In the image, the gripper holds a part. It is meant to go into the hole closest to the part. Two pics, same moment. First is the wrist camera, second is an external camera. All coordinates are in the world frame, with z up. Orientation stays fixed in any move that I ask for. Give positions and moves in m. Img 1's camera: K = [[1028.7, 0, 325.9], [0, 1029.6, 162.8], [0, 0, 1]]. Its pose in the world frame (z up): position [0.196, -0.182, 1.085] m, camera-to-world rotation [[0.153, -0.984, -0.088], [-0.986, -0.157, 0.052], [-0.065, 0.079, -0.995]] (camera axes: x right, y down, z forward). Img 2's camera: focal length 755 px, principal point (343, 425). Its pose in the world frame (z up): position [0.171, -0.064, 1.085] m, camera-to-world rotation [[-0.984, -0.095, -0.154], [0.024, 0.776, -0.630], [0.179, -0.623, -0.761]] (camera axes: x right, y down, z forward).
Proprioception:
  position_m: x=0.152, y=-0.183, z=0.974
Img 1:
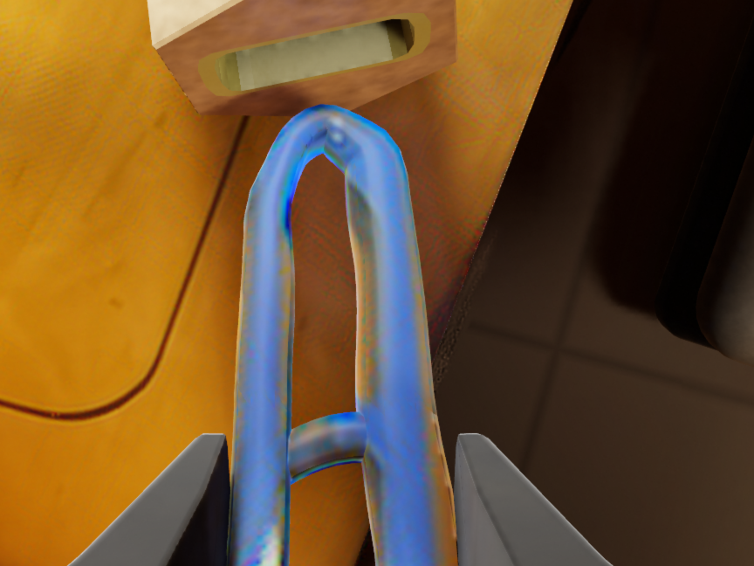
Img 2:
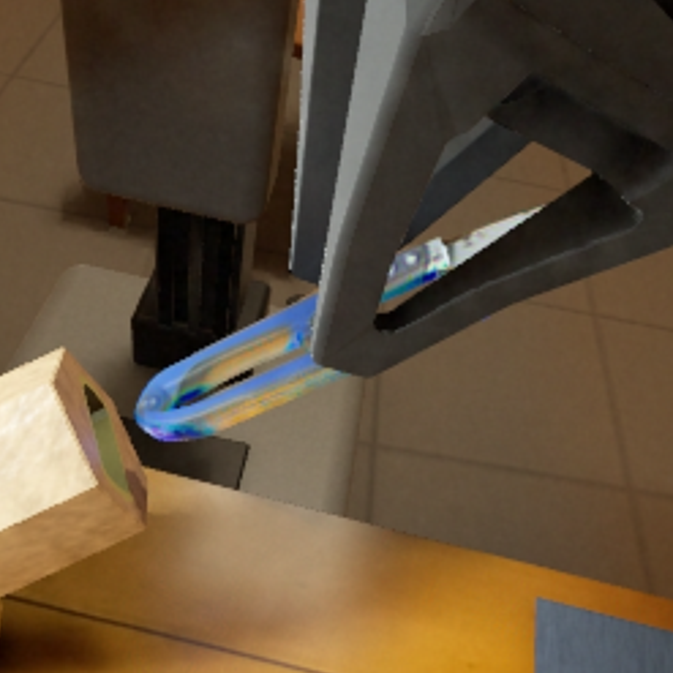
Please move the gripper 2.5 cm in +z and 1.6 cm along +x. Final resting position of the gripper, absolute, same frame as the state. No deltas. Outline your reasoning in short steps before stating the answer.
Now at x=0.152, y=-0.183, z=0.974
Move by x=0.016, y=0.000, z=0.025
x: 0.152 + 0.016 = 0.168
y: -0.183 + 0.000 = -0.183
z: 0.974 + 0.025 = 0.999
Answer: x=0.168, y=-0.183, z=0.999
